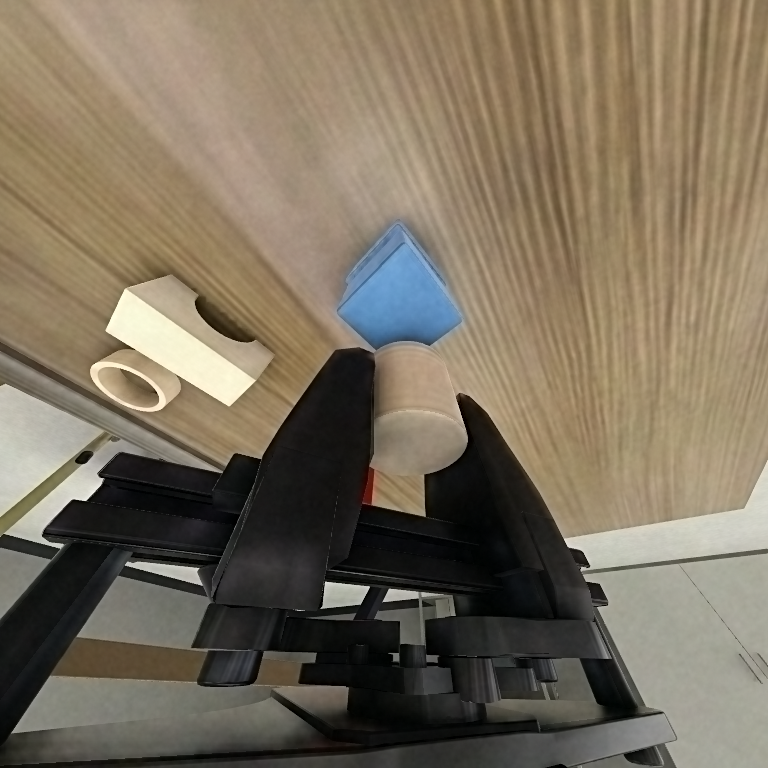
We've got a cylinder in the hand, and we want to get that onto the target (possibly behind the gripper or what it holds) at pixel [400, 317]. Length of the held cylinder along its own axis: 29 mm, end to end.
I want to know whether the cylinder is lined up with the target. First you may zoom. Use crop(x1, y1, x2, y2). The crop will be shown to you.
crop(240, 200, 600, 560)
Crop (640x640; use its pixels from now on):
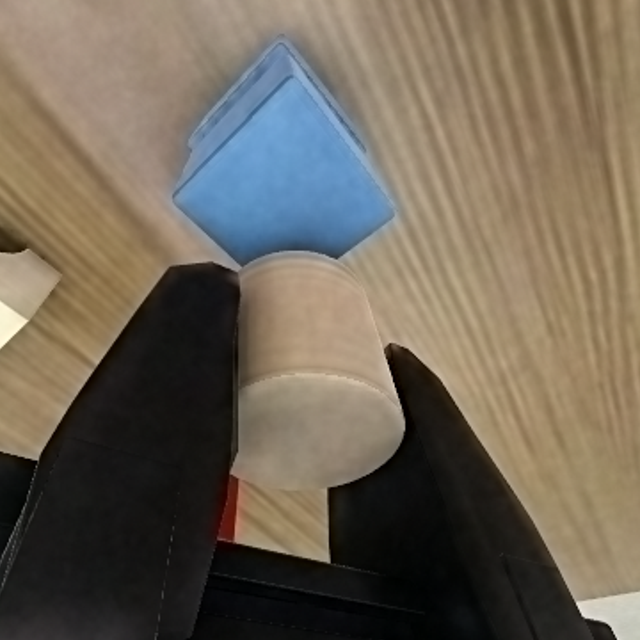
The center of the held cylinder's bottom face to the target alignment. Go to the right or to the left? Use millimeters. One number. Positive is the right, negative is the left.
-0.2
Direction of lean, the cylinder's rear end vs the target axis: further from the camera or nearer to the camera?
Further
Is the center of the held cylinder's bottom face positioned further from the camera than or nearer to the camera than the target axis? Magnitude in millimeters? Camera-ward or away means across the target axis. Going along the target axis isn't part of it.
Further, 19.7 mm
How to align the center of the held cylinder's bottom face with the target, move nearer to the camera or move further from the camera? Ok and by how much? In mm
Nearer, 19.7 mm
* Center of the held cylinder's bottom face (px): (291, 312)
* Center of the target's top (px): (284, 208)
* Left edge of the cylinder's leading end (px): (218, 318)
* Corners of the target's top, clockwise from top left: (292, 72), (402, 215), (278, 305), (166, 201)
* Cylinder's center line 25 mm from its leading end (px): (300, 417)
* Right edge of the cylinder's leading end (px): (366, 307)
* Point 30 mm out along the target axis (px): (290, 308)
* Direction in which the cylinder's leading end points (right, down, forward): [0.01, -0.66, 0.76]
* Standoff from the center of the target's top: 3.9 mm
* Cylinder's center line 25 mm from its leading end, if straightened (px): (297, 411)
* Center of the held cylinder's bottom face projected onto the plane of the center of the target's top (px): (290, 301)
